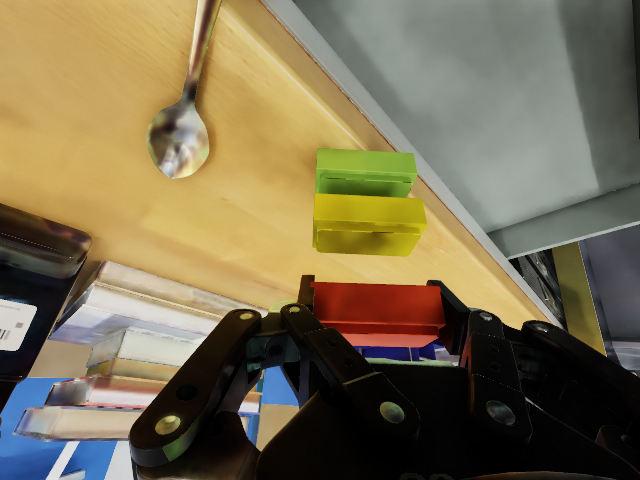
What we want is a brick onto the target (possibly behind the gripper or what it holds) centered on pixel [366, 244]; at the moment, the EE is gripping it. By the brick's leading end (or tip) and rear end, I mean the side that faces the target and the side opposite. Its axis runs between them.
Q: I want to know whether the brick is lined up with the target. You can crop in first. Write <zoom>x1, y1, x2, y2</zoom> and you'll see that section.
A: <zoom>280, 190, 470, 380</zoom>
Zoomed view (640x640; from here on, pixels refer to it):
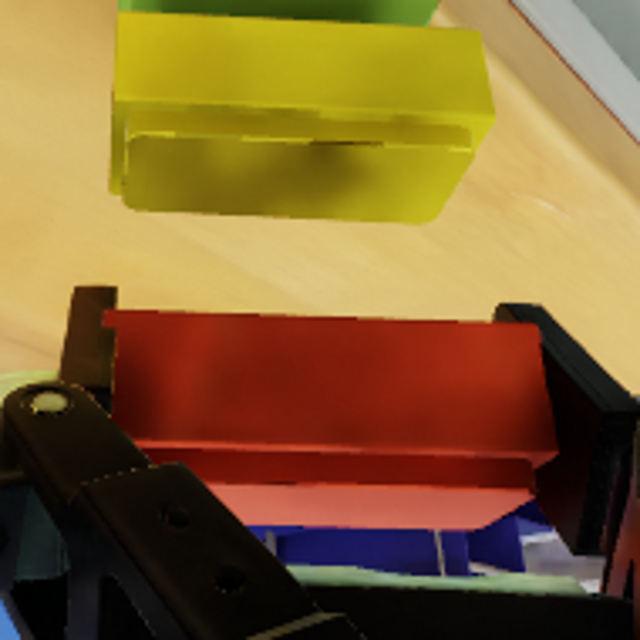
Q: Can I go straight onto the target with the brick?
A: Yes. It's lined up and straight, so slide it straight on.
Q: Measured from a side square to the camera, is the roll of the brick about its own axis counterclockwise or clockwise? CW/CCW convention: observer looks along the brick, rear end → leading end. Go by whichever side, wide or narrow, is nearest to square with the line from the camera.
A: Clockwise
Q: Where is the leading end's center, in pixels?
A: (302, 352)
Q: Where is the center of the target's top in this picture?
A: (290, 182)
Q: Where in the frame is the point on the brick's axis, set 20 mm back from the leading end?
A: (311, 481)
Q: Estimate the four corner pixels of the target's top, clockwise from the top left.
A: (125, 132), (482, 149), (434, 227), (120, 211)
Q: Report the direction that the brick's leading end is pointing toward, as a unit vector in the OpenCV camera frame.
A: [0.02, -0.86, 0.51]
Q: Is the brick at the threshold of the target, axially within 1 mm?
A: No
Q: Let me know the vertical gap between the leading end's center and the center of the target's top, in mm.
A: 31.5 mm
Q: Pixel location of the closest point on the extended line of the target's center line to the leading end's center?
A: (300, 353)
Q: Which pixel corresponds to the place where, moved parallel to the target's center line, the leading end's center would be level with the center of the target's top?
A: (292, 182)
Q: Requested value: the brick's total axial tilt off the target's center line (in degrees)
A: 1 deg
